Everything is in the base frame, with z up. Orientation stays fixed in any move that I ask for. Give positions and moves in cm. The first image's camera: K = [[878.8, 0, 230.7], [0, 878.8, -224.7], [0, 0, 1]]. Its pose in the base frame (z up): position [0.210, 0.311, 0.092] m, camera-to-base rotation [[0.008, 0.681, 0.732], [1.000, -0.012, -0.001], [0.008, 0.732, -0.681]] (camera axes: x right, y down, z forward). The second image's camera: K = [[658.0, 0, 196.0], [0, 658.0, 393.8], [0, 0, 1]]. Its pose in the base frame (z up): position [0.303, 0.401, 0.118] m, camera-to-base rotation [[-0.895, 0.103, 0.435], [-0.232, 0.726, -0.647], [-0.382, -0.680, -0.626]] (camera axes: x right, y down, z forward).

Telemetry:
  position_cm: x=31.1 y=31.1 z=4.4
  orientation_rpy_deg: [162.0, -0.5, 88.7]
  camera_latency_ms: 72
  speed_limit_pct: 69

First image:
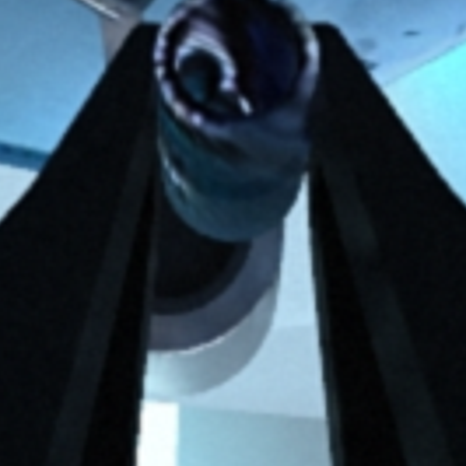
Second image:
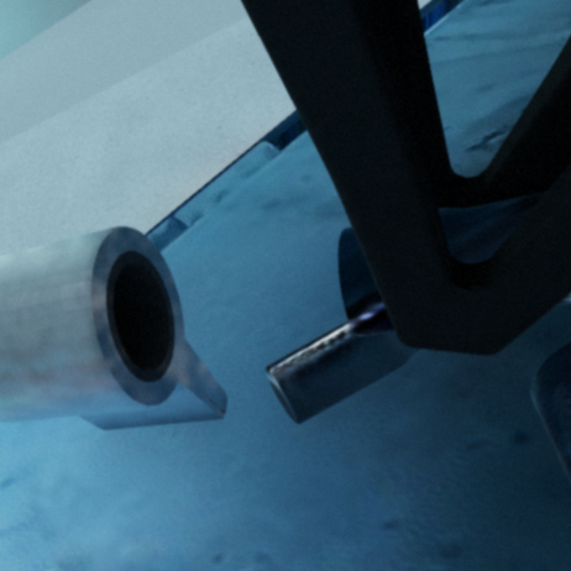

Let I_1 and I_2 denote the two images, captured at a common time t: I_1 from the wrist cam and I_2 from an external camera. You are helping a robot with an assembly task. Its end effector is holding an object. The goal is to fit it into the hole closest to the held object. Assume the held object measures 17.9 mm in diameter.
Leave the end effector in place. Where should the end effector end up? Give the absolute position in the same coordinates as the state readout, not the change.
x=31.1 y=31.1 z=4.4
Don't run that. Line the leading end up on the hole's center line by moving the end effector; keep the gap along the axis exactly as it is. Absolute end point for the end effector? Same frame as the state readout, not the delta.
x=31.1 y=30.0 z=3.7
